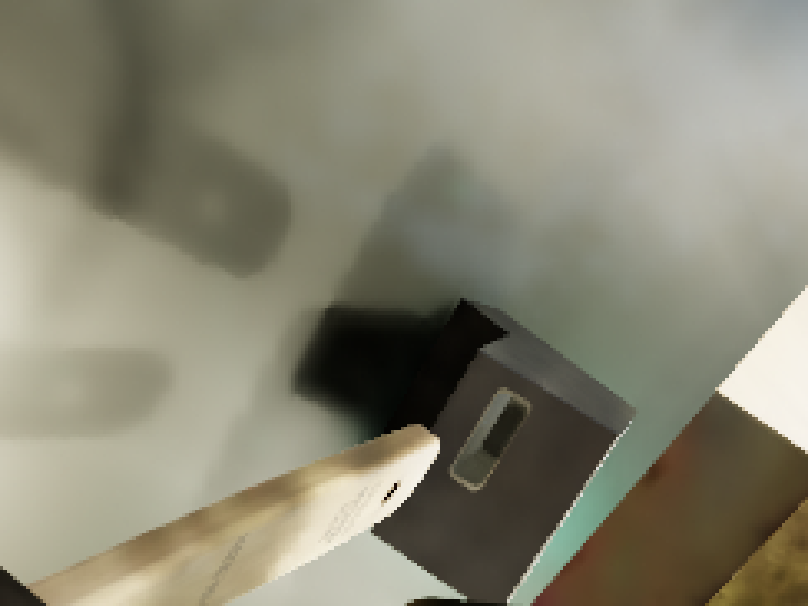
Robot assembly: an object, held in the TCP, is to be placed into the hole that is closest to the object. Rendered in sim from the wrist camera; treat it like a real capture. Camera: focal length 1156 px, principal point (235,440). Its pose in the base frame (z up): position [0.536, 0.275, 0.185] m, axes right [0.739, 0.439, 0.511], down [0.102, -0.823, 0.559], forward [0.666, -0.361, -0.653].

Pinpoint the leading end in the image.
(413,463)

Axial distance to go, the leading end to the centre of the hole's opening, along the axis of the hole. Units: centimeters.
Can't tell exactly from this far: probably 0.40 to 3.20 cm. A closer look would settle it.

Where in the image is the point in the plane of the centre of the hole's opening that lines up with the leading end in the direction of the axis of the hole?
(438,446)

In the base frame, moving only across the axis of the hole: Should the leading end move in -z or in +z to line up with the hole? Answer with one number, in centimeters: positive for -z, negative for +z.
-0.78

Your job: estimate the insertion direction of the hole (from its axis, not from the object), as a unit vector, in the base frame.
[0.88, 0.00, -0.47]

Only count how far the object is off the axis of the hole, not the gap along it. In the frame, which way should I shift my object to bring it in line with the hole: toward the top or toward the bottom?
top

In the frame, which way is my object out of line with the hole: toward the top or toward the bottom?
bottom

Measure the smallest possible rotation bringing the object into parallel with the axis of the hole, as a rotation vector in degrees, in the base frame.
[-1, 4, -1]

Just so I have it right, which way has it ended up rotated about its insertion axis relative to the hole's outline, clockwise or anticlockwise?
Clockwise

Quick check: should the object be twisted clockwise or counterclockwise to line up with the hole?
counterclockwise

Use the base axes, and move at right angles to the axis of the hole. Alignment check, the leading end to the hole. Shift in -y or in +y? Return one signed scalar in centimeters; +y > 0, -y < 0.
+0.74

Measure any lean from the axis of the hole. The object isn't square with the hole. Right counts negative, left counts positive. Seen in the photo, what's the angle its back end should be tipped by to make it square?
-4°

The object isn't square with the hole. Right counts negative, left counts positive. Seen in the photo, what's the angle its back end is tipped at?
4°

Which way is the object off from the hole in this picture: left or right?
left

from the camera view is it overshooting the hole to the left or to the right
to the left
